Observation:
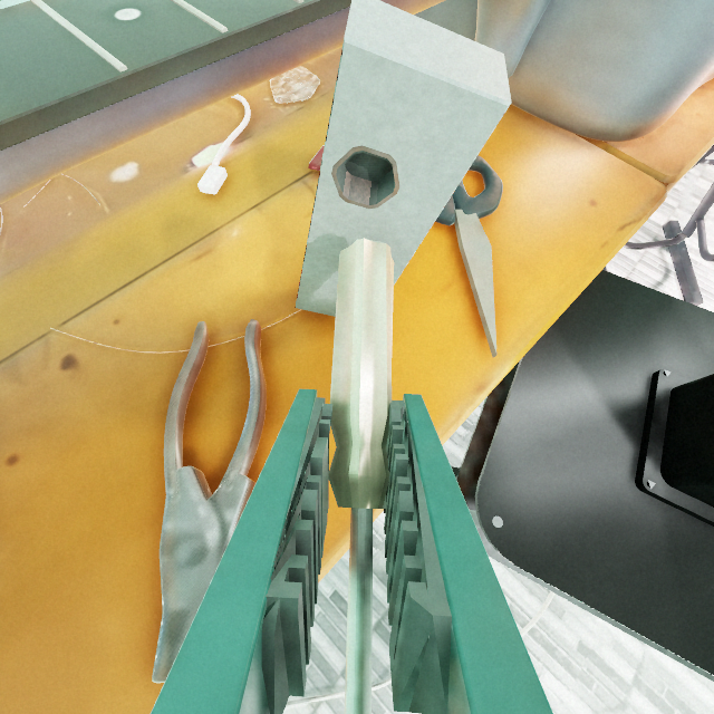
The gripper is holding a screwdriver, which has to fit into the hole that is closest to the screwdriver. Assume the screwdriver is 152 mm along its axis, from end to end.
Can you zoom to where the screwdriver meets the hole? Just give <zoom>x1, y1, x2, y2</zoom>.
<zoom>200, 40, 540, 380</zoom>
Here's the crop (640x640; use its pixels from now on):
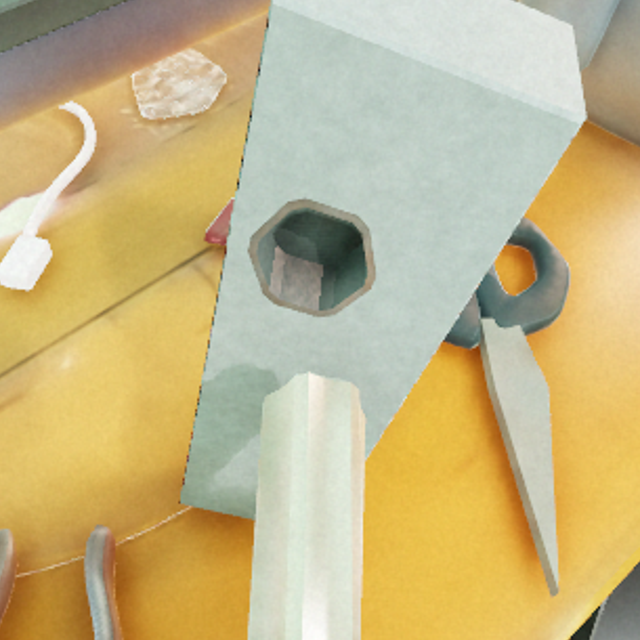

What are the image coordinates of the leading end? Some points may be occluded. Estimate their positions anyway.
[315, 396]

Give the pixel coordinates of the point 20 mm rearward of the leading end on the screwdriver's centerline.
[312, 506]

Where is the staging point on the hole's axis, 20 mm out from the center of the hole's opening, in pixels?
[301, 361]

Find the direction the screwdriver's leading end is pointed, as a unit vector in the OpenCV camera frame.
[0.03, -0.91, 0.41]

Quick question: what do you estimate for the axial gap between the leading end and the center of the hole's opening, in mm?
19.1 mm

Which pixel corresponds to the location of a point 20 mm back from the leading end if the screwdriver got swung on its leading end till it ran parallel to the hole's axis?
[303, 506]

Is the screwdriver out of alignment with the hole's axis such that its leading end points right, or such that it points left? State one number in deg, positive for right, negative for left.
-3

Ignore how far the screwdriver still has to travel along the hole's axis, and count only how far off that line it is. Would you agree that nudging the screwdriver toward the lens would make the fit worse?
No

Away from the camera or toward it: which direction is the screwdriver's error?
Away from the camera.

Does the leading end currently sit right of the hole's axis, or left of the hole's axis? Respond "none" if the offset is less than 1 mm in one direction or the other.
right

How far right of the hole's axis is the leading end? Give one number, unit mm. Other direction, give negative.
2.6
